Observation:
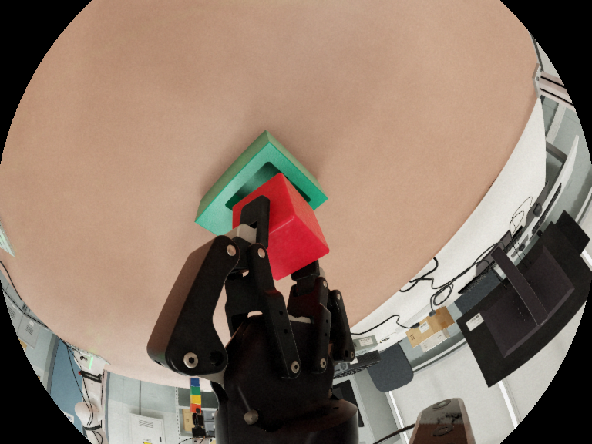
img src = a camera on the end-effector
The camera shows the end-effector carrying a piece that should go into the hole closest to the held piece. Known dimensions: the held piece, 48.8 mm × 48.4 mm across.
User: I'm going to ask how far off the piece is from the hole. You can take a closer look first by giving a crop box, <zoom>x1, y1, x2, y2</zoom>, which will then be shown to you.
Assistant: <zoom>180, 120, 350, 290</zoom>
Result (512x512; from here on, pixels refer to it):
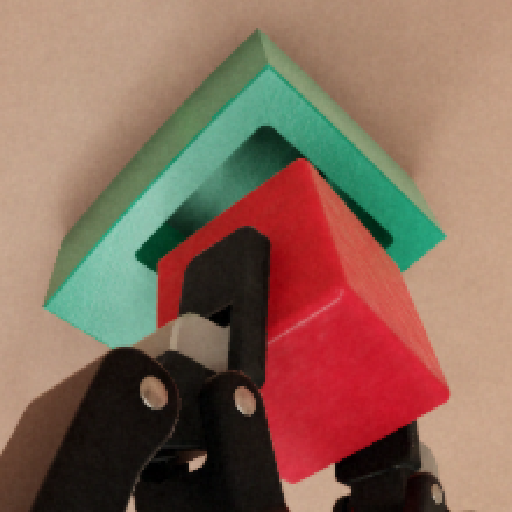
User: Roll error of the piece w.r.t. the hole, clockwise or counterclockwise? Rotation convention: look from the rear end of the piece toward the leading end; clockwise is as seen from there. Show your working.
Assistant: Across its leading end, its midline runs from (214, 308) to (354, 214)
Matched to the hole, that would run from (222, 313) to (347, 207)
So it's rolled about 7° clockwise
Answer: Clockwise
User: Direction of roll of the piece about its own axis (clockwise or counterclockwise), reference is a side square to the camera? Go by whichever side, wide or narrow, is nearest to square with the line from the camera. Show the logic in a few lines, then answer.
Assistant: Across its leading end, its midline runs from (214, 308) to (354, 214)
Square to the camera, that would run from (195, 281) to (367, 244)
So it's rolled about 28° counterclockwise
Answer: Counterclockwise
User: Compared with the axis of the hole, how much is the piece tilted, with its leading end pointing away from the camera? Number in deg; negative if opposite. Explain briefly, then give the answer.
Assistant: If it were straight, the piece would be seen about 36° from end-on
It's seen about 40° from end-on
Its rear end leans 40 - 36 = 4° away from the camera, so its leading end points towards the camera
Answer: -4
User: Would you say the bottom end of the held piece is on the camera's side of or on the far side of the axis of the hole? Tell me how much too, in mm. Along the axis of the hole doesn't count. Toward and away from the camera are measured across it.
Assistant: 0.4 mm to the far side
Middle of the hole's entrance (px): (266, 247)
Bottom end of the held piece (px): (281, 262)
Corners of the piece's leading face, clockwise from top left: (155, 260), (301, 152), (399, 266), (267, 350)
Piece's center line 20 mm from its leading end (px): (292, 313)
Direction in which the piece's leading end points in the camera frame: [-0.21, -0.68, 0.70]
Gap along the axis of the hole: 8.1 mm
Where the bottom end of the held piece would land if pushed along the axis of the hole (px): (278, 246)
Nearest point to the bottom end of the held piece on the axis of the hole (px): (269, 263)
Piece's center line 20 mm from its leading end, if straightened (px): (291, 309)
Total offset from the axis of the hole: 3.4 mm
